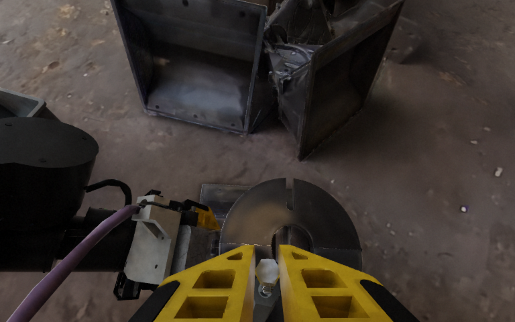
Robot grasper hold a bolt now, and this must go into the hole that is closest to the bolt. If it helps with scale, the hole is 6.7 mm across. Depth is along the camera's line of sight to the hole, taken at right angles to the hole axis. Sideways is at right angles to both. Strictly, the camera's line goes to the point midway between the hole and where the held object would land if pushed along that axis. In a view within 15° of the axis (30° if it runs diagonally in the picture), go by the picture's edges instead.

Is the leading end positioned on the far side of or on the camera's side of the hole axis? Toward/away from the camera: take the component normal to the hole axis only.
Camera's side
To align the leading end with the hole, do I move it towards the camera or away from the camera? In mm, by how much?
2 mm away
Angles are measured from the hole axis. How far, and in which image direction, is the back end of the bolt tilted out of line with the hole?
5.9° to the left
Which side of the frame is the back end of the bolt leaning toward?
Left
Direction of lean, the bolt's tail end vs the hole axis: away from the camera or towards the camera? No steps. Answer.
Towards
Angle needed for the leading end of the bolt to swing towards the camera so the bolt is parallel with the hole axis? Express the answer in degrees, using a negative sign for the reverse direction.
3.3
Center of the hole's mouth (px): (265, 289)
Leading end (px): (267, 288)
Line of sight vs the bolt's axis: 16.2°
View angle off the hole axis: 18.1°
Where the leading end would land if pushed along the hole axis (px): (265, 293)
